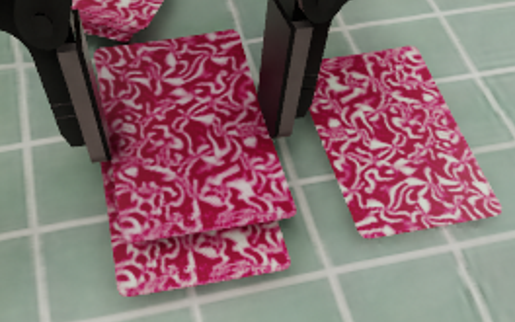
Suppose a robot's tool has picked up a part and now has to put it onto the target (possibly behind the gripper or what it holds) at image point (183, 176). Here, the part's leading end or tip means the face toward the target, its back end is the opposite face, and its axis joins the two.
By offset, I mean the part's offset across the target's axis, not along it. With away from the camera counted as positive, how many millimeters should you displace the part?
-15 mm

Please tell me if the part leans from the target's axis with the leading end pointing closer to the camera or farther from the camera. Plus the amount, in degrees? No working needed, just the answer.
0°

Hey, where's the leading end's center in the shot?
(188,130)

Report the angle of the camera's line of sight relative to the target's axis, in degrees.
38

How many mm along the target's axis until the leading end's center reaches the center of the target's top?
6 mm

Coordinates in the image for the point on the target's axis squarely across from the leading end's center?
(183,165)

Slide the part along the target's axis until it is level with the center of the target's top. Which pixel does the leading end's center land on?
(188,143)
